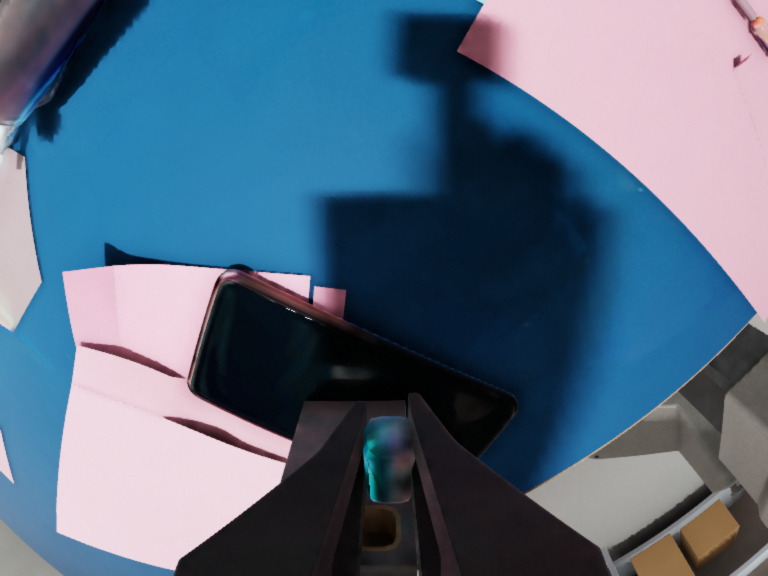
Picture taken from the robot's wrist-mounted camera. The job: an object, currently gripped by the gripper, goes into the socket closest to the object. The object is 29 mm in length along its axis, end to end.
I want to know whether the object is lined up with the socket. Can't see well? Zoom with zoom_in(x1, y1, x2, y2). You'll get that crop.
zoom_in(280, 346, 510, 576)
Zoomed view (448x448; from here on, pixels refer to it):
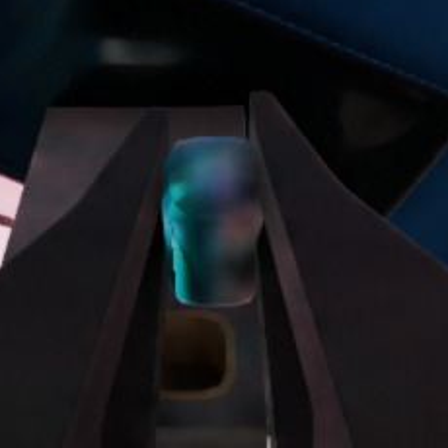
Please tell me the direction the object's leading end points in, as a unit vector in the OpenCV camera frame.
[0.02, 0.92, 0.40]
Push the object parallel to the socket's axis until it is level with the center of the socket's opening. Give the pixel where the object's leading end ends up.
(216, 329)
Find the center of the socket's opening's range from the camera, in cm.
13.2 cm
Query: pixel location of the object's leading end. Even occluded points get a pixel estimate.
(214, 278)
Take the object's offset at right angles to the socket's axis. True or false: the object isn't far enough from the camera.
False
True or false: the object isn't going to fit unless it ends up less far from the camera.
True
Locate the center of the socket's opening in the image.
(181, 353)
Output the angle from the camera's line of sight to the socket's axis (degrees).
33
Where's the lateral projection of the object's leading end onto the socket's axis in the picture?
(177, 302)
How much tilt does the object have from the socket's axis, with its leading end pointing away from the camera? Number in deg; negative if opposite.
4
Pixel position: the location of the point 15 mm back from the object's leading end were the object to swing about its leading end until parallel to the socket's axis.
(213, 217)
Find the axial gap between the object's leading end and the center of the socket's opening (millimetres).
15.4
